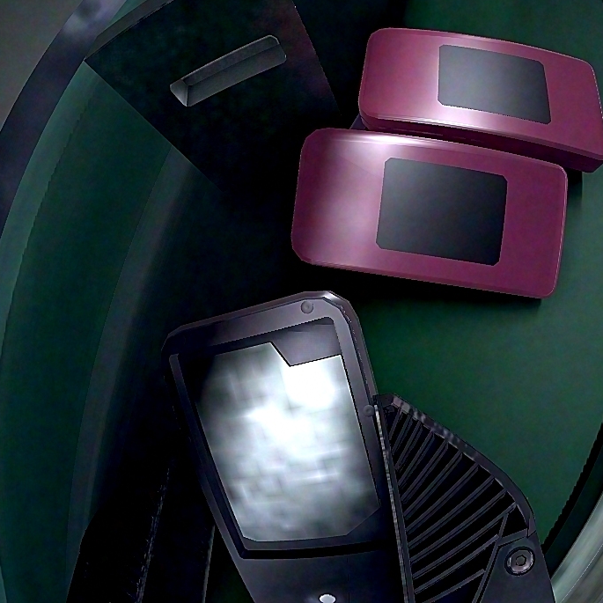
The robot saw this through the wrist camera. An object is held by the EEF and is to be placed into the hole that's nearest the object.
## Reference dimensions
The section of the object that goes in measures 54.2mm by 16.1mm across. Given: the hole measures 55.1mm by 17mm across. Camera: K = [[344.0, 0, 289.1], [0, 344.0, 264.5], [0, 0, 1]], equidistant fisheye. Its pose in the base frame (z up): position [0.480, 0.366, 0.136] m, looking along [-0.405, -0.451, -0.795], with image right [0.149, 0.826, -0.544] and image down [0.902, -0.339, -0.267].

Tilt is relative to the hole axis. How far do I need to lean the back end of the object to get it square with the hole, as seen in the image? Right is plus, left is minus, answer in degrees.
-8.3°
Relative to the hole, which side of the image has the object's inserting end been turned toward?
Left
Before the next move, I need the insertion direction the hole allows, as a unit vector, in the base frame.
[-1.00, 0.00, 0.00]
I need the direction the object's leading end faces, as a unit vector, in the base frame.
[-0.96, 0.05, 0.29]
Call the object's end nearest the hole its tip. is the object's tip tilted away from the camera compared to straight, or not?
no
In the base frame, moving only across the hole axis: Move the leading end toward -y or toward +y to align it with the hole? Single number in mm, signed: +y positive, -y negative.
-3.0
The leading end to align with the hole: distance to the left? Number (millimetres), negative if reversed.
0.4
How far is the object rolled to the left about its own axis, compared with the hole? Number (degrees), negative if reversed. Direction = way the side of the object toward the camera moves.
-4.8
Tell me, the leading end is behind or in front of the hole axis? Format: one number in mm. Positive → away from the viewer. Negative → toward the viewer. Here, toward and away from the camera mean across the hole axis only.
-4.3
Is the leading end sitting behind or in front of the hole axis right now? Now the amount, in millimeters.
In front, 4.3 mm
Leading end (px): (246, 308)
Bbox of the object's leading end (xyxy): [167, 285, 329, 329]
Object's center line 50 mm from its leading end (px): (296, 479)
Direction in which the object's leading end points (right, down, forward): [-0.26, -0.96, 0.14]
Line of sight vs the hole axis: 32.9 degrees
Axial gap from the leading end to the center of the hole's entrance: 112.5 mm
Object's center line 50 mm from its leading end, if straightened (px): (273, 501)
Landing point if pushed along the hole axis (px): (226, 64)
